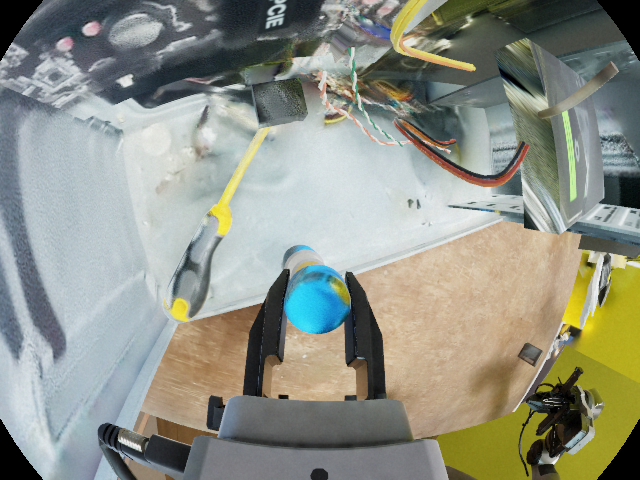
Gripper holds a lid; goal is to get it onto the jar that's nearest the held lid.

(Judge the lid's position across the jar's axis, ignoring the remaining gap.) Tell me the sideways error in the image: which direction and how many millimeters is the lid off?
Left, 4.3 mm

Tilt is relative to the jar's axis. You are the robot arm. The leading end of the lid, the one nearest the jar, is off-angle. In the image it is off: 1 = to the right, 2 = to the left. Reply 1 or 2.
1

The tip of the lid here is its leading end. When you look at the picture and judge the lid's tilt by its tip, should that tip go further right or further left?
The tip should go further left.

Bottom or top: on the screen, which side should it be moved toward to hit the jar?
bottom

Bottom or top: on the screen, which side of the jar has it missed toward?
top
